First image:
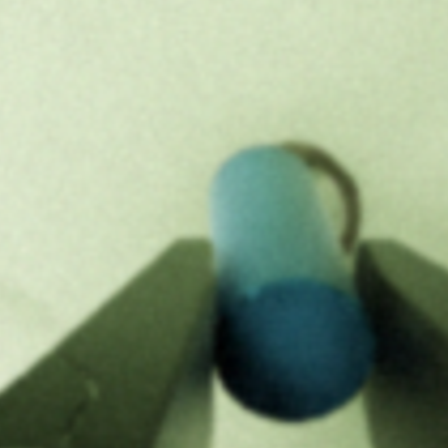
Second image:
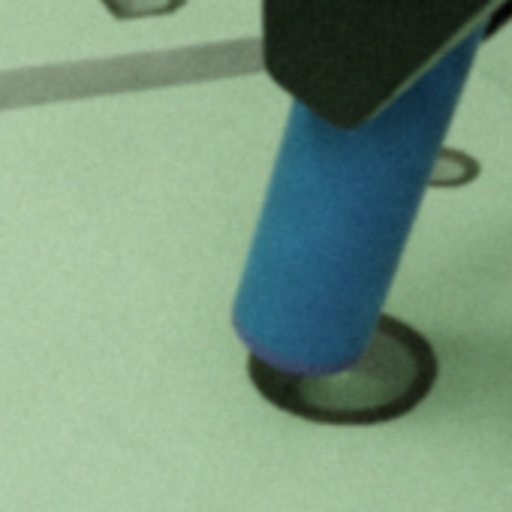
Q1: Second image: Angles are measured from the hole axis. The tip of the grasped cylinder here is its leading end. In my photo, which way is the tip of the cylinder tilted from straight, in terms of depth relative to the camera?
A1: Away from the camera

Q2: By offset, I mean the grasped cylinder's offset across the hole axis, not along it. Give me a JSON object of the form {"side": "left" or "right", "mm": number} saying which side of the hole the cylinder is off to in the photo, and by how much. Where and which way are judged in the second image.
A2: {"side": "left", "mm": 5.1}

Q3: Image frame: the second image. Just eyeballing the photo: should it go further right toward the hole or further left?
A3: It should go further right.

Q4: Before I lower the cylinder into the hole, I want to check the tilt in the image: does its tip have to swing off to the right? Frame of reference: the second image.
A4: Yes

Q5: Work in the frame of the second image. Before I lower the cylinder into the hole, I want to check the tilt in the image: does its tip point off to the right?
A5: No

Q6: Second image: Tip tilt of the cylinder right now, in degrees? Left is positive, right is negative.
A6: +12°

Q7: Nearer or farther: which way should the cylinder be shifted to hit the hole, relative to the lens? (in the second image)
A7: Farther

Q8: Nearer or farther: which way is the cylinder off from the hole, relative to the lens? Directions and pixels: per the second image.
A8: Nearer

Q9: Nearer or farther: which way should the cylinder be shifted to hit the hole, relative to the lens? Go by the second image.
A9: Farther
